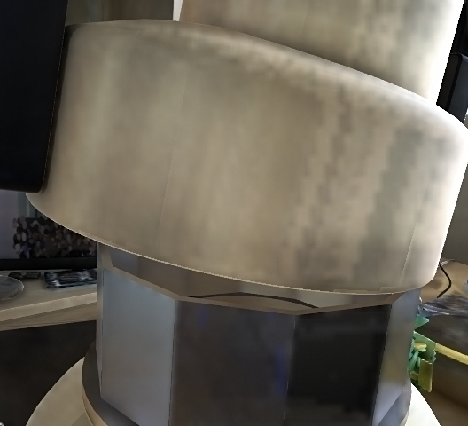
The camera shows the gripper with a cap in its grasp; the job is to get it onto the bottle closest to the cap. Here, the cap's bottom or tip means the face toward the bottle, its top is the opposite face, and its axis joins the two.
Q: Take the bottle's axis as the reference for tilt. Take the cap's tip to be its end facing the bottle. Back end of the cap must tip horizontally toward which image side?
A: Left

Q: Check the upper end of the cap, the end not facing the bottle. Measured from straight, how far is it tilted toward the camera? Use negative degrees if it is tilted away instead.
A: -3°

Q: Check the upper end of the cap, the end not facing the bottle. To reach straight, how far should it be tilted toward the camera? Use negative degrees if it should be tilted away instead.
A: 3°

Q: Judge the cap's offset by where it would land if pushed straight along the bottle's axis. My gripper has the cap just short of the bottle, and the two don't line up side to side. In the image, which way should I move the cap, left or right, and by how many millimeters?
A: Right, 4.5 mm

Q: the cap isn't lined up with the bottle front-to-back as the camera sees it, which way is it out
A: forward, toward the camera

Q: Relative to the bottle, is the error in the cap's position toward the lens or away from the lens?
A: Toward the lens

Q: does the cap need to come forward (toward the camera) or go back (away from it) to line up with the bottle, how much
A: back, 6.7 mm
